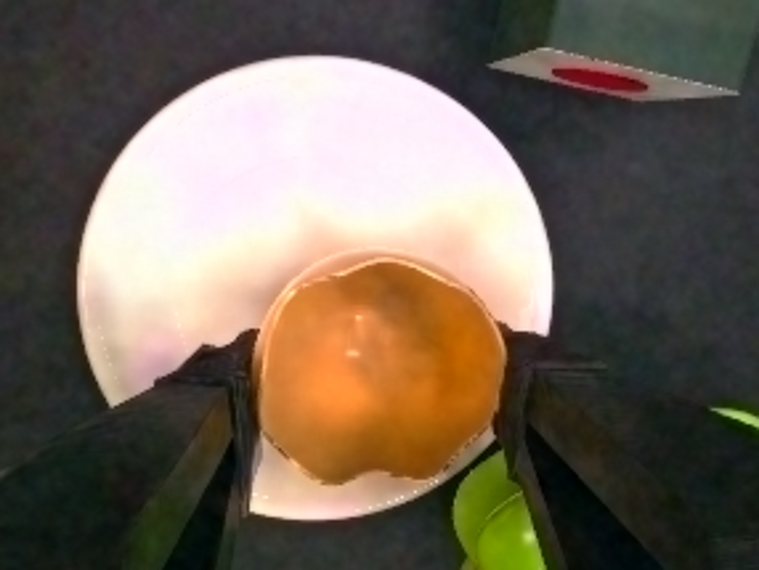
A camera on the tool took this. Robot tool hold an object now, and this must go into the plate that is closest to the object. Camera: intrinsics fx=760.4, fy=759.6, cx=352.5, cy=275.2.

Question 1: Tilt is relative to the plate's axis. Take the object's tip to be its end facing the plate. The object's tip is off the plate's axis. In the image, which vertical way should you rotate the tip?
Down

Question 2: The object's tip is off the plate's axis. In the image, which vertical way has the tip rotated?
Up

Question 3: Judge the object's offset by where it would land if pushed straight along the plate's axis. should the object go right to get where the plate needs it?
no

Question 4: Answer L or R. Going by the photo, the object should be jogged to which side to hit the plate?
L

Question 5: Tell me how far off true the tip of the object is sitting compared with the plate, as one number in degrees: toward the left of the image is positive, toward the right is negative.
4°

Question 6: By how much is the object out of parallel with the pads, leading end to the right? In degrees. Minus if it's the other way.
-9
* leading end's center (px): (354, 311)
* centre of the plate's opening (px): (317, 301)
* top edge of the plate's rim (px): (315, 81)
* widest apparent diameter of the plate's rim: 426 px
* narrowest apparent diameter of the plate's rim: 414 px
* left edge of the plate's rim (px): (98, 305)
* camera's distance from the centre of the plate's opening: 16.0 cm
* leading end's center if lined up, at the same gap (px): (318, 308)
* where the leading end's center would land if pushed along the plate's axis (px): (352, 305)
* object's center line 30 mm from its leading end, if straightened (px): (370, 355)
